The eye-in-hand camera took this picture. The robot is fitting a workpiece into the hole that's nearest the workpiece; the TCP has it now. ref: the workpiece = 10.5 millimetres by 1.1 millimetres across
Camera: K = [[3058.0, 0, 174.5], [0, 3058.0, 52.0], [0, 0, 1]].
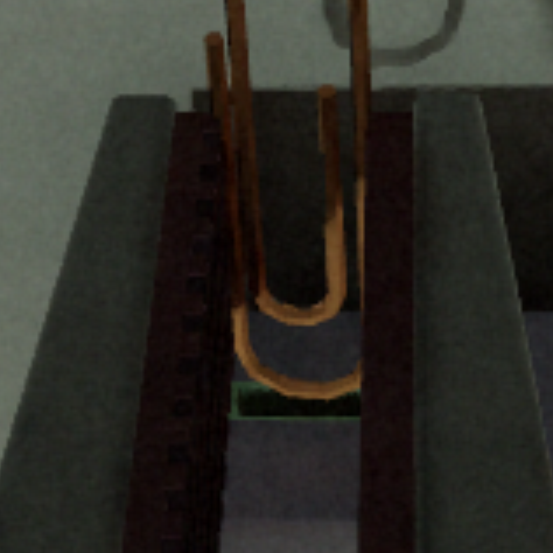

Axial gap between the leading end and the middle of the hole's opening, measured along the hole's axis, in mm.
Can't tell exactly when looking along the axis: roughly 0 to 12 mm. A side view would settle it.

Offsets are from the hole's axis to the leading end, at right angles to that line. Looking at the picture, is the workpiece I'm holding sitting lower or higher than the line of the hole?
lower

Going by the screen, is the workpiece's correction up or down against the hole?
The correction is up on the screen.
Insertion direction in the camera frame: [0.08, 0.36, 0.93]

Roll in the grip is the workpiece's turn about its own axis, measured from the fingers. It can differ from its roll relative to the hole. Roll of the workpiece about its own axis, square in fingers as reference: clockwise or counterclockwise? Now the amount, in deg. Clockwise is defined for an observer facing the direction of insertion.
Clockwise, 6.7°
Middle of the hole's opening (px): [316, 401]

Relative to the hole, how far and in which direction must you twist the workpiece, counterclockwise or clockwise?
Twist it 6.2° counterclockwise.

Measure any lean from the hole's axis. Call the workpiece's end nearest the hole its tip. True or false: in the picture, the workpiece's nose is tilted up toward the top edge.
False

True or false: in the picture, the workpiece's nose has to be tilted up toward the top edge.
True
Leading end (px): [308, 394]
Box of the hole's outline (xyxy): [235, 385, 398, 417]
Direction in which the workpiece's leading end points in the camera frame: [0.07, 0.71, 0.70]
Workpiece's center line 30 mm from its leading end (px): [289, 94]
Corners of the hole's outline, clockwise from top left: [236, 385], [398, 386], [398, 417], [235, 416]
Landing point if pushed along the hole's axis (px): [311, 413]
